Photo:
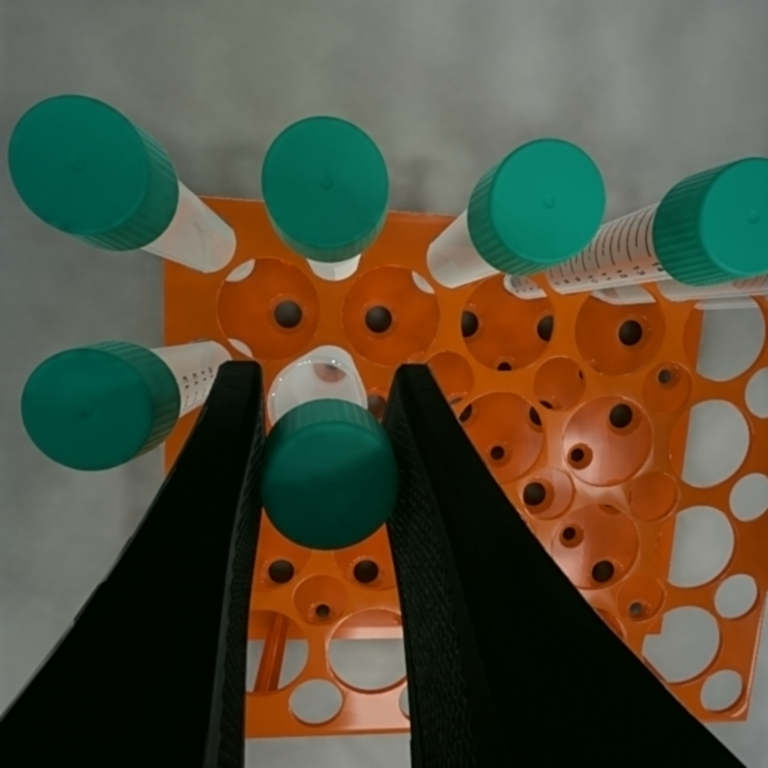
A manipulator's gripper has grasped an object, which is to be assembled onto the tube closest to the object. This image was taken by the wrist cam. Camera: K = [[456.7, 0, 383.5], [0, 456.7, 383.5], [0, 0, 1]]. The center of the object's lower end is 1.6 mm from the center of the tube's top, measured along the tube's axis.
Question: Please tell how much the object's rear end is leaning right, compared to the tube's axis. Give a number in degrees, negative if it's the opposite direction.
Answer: +5

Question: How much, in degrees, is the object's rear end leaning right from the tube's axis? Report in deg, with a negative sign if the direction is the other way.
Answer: +5

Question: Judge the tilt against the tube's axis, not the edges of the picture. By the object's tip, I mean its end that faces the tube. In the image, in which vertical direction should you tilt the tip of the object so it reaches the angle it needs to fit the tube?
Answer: Down

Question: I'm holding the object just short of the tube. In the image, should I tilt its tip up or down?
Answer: Down

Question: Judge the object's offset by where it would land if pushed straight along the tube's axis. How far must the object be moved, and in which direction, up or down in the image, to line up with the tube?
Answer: 8.9 mm up

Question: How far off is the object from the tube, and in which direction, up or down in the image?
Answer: 8.9 mm down

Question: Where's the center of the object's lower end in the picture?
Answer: (327, 460)

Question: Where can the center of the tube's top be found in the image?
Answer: (317, 405)

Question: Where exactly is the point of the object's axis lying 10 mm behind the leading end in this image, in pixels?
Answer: (331, 485)

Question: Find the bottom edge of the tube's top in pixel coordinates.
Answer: (318, 454)

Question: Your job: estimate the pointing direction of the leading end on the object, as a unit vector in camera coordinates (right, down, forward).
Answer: [-0.18, -0.20, 0.96]

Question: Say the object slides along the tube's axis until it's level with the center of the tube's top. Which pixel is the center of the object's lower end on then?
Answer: (327, 457)
